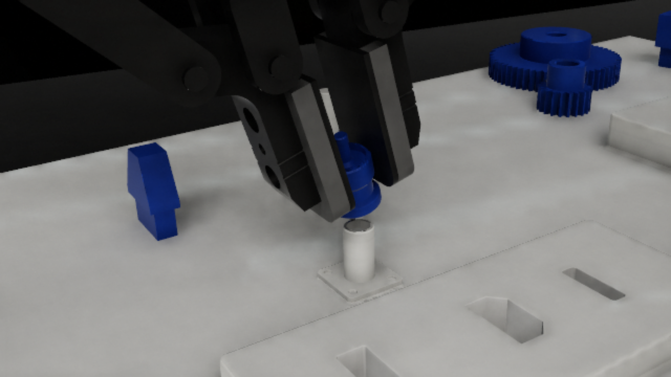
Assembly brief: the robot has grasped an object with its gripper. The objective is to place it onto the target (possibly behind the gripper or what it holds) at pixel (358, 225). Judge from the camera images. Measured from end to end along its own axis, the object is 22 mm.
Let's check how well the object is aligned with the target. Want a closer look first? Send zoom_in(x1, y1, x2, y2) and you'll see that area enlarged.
zoom_in(290, 80, 480, 270)
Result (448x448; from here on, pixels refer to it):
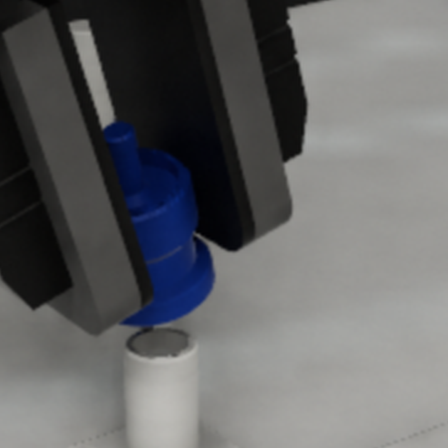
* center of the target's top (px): (160,343)
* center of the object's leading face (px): (152,286)
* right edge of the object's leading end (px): (215,277)
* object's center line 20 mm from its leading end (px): (119,142)
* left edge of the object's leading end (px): (89,295)
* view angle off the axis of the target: 63 deg
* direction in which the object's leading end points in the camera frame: [0.19, 0.77, 0.61]
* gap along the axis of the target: 0.6 cm
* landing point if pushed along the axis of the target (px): (153,335)
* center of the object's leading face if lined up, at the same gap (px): (159,294)

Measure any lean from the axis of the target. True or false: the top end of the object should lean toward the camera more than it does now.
False

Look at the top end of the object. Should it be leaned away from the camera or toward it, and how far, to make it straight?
Away from the camera, 15 degrees

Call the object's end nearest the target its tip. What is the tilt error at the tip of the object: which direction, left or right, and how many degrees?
Right, 9°

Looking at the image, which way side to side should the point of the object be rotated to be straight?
Left

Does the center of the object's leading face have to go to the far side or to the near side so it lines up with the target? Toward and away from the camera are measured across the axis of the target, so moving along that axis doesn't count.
near side
